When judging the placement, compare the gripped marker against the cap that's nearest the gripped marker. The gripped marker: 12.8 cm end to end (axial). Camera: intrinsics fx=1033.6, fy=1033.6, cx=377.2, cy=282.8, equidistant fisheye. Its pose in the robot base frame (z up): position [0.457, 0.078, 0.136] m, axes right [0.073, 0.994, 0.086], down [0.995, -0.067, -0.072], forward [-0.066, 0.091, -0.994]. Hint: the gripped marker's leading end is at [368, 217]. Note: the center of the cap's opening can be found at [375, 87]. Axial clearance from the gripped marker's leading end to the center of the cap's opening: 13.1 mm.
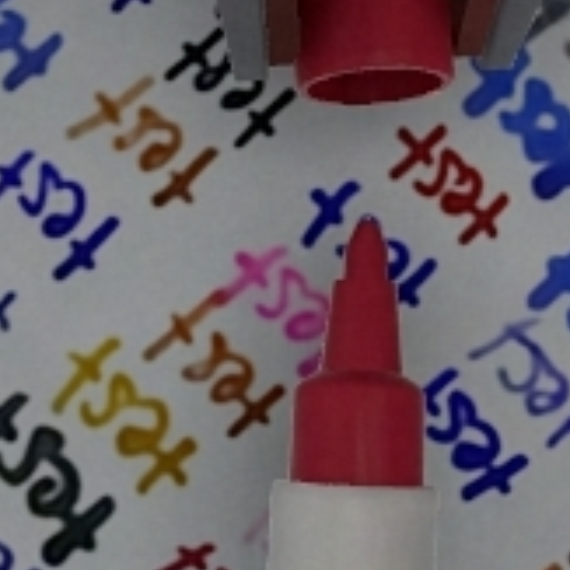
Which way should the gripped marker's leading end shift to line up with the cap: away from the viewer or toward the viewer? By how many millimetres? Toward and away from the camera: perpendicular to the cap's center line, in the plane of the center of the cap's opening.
toward, 1.5 mm

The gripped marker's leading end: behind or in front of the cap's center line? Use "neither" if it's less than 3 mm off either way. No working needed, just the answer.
neither

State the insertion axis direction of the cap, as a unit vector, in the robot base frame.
[-1.00, 0.00, 0.01]

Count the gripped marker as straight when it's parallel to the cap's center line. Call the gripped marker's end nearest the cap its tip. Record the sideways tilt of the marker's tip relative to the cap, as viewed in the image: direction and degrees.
Right, 7°

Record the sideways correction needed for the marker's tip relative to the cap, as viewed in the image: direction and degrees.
Left, 7°

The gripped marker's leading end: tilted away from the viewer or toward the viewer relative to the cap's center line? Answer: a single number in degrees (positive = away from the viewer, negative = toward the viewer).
6

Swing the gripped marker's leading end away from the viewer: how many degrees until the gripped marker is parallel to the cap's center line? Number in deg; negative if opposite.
-6

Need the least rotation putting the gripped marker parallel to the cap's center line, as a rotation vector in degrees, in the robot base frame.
[0, 5, 7]
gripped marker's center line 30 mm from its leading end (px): [354, 515]
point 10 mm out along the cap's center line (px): [382, 183]
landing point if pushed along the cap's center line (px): [359, 91]
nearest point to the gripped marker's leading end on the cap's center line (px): [384, 214]
